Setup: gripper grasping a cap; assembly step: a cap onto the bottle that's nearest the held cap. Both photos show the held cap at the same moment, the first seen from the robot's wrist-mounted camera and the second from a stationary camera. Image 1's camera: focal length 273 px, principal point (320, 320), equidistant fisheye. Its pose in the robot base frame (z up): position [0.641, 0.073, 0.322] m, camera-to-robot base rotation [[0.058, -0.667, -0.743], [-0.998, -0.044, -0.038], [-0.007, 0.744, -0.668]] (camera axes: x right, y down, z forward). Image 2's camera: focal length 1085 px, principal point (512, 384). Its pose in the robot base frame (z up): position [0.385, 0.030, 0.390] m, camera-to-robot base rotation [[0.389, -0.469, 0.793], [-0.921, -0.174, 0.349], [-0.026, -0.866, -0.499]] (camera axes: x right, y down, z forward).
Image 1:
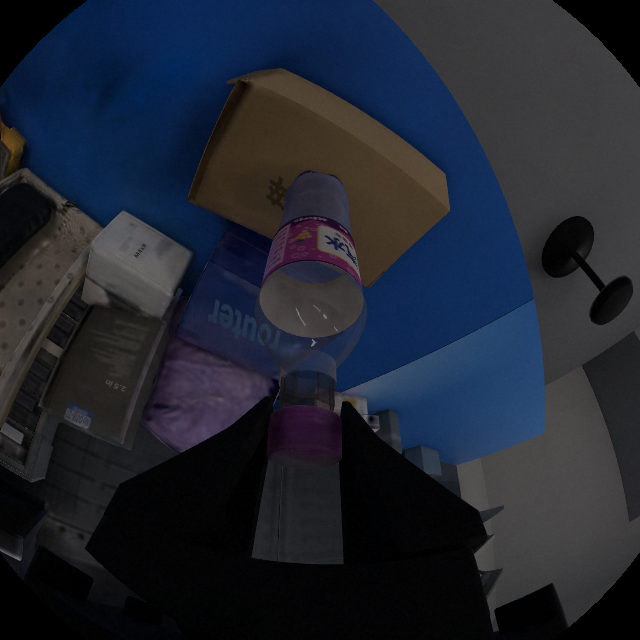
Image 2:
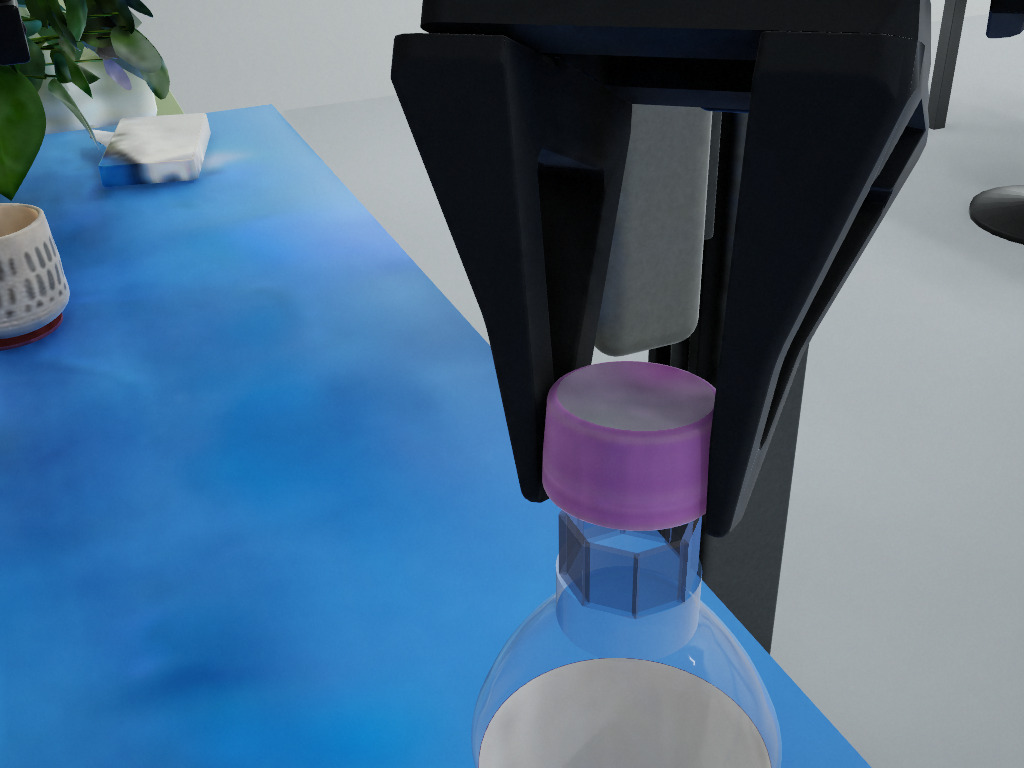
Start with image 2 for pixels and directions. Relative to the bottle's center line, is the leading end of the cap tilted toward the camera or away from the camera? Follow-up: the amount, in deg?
5° toward
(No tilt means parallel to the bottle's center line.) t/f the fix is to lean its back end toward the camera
true
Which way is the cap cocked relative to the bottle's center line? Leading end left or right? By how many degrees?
1° left
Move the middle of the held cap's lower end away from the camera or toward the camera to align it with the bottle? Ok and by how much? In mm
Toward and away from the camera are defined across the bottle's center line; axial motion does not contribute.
0 mm
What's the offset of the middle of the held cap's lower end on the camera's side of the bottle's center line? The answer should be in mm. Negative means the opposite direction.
0
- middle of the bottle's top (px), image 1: (306, 409)
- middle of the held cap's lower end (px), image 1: (305, 422)
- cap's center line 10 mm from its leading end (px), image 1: (304, 444)
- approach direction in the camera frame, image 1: [0.01, -0.74, 0.67]
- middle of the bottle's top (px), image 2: (630, 513)
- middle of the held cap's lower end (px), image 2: (630, 483)
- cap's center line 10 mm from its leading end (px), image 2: (633, 431)
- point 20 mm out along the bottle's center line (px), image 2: (633, 414)
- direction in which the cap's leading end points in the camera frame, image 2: [0.00, 0.90, 0.43]
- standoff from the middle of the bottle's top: 6 mm
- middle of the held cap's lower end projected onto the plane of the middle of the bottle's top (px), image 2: (629, 511)
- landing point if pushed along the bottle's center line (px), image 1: (306, 409)
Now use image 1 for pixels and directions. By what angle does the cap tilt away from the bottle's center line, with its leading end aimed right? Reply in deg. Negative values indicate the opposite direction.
0
